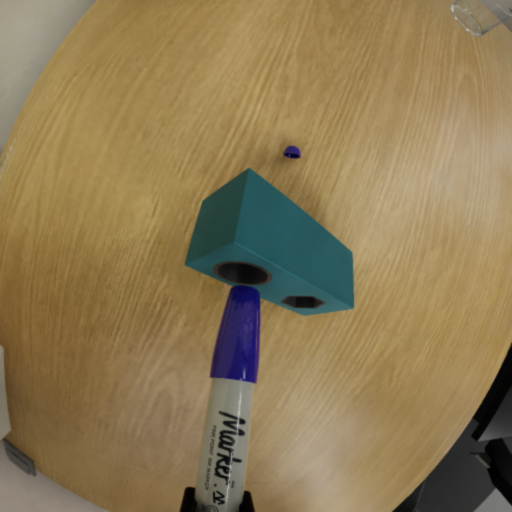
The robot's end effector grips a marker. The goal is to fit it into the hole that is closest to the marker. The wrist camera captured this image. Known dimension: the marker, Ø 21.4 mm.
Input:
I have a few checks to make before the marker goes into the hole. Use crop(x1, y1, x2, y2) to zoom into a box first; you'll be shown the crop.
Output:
crop(120, 230, 370, 480)
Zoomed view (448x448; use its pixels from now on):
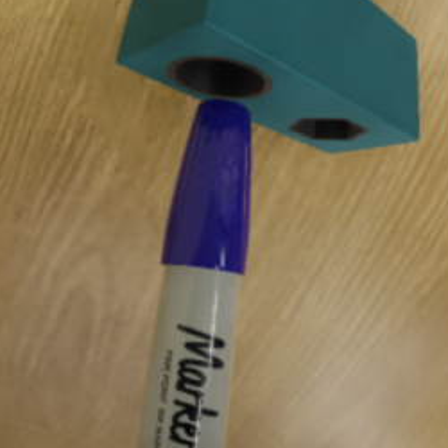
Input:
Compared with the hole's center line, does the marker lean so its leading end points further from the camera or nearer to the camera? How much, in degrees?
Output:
Further, 7 deg
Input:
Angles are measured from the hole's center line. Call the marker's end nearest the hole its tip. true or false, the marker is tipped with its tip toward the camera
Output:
false
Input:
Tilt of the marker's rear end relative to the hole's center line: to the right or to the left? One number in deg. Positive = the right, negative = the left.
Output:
+1
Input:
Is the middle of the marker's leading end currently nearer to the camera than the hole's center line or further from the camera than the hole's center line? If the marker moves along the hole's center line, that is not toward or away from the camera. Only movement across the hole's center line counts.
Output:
Further
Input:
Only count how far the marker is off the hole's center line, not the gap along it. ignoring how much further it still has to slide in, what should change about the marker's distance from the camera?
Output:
make it closer
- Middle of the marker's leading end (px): (223, 111)
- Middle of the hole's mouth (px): (219, 79)
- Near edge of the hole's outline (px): (221, 60)
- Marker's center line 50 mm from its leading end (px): (200, 292)
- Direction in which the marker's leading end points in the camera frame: [0.10, -0.83, 0.55]
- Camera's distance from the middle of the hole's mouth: 12.8 cm
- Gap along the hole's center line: 7 mm
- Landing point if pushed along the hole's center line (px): (227, 88)
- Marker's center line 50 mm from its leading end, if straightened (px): (196, 291)
